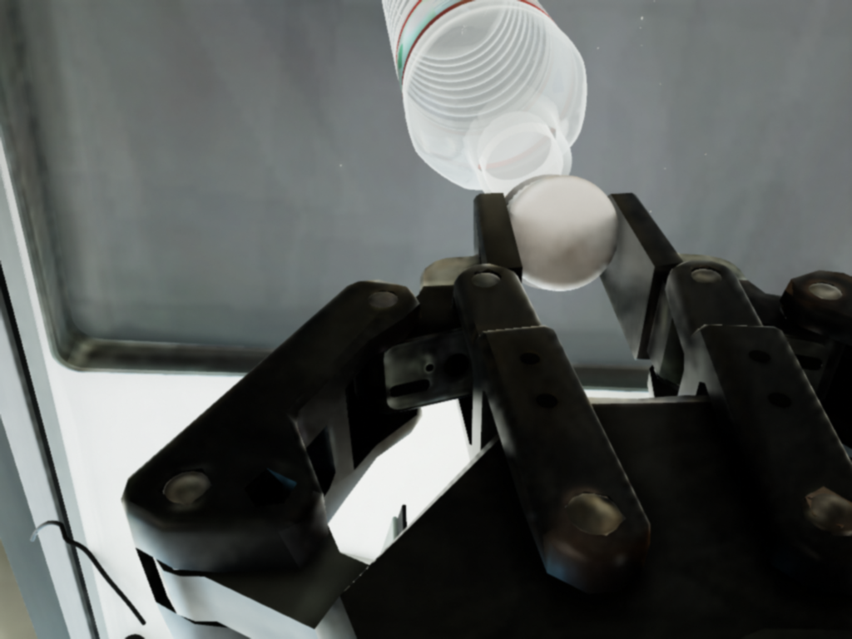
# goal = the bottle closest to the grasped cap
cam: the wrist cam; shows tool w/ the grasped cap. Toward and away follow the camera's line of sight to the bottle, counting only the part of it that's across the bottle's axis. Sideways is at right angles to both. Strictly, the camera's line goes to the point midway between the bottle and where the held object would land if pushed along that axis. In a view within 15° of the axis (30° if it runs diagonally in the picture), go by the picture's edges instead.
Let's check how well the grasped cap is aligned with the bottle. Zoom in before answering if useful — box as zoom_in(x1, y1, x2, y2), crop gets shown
zoom_in(390, 100, 700, 410)
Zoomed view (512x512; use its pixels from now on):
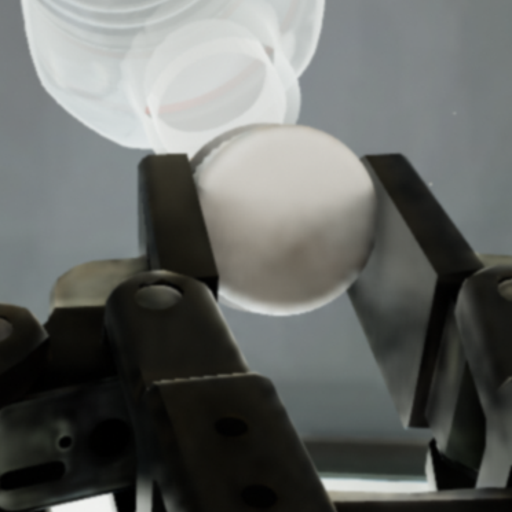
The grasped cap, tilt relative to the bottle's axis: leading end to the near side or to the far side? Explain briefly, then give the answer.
Leading end at [262, 218]
10 mm back along its center line: [275, 220]
If it were straight, that would be at [278, 256]
The difference has a component of 28.5 px to the near side
At about 5.82 px/mm, that's 28.5 / 5.82 = 4.9 mm
Its tail end leans asin(4.9 / 10) = 29° that way, so its leading end points to the far side
Final answer: Far side
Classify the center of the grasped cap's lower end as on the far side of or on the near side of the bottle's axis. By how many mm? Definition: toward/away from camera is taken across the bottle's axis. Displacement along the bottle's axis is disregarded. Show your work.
Leading end at [262, 218], bottle at [221, 114]
Gap along the axis ≈ 33.2 mm
Pushed straight on, it lands at [217, 112]
Its miss has a component of 2.8 px to the near side
Scale that way ≈ 5.22 px/mm
Offset = 2.8 / 5.22 = 0.5 mm
Final answer: Near side, 0.5 mm
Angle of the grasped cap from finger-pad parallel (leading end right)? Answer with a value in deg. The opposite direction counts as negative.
-1
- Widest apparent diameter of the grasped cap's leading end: 190 px
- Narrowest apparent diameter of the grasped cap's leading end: 184 px
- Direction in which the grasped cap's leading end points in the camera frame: [-0.02, -0.14, 0.99]
